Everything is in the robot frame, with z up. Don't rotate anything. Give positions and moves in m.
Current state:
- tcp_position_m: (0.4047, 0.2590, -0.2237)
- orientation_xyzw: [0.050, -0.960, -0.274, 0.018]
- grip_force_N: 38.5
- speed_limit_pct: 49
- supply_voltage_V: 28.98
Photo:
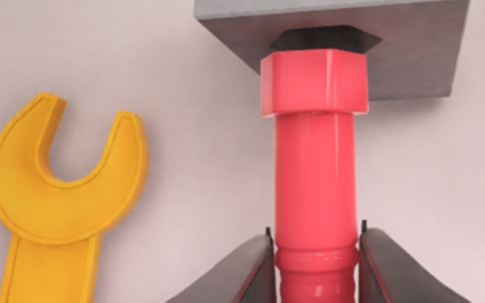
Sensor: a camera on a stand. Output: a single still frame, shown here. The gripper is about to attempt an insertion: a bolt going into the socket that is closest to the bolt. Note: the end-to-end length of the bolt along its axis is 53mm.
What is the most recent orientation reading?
[0.050, -0.960, -0.274, 0.018]

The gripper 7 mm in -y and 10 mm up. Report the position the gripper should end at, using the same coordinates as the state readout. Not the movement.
(0.4047, 0.2520, -0.2137)
